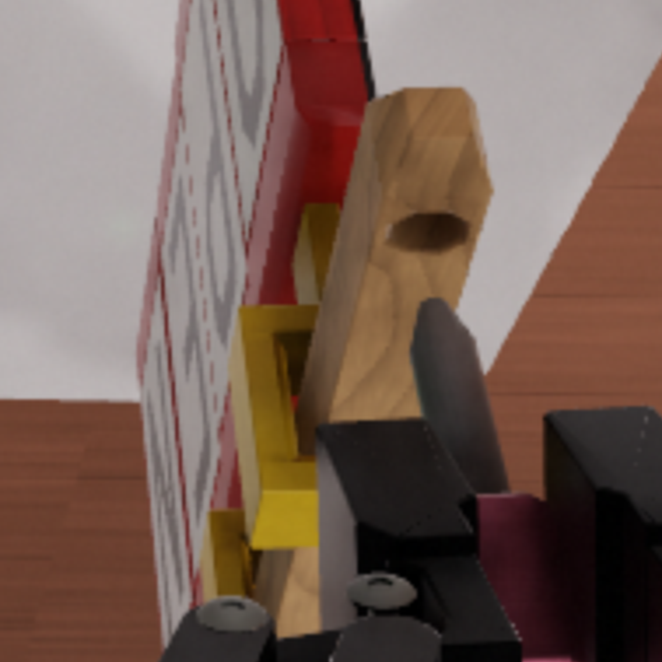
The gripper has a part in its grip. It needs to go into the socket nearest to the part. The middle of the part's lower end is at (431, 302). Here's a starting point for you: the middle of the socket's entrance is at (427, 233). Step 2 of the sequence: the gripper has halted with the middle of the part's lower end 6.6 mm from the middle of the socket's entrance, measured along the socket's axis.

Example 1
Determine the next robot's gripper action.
Tilt the part's tail end 2° left, pivoting on its leading end. Move the part 0.7 mm right and 1.1 mm away from the camera. Then guide it straight in.
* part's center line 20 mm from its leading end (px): (485, 542)
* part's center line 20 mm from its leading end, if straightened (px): (476, 546)
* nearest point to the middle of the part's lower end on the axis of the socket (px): (441, 307)
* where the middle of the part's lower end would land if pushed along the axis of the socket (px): (418, 227)
